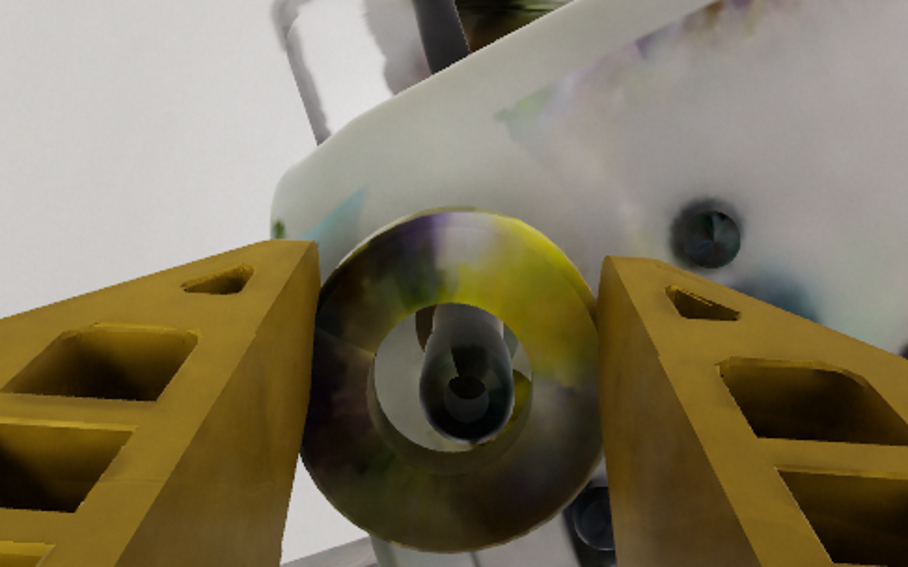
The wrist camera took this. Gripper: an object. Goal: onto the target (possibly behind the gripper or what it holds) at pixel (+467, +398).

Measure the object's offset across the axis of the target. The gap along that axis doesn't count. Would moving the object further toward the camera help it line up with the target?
No
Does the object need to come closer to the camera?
No.
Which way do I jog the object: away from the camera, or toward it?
away
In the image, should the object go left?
No
